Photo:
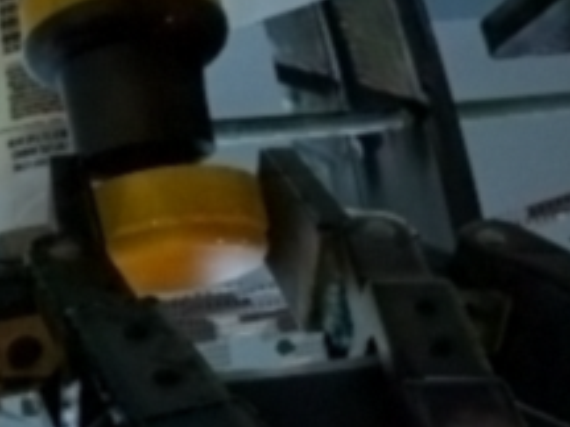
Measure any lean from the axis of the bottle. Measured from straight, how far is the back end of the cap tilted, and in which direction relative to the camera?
7°, toward the camera
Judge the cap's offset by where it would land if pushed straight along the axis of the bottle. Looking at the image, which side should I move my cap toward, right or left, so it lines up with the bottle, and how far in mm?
Left, 3.3 mm
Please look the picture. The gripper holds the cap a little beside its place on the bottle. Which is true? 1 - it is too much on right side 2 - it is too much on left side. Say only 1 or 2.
1
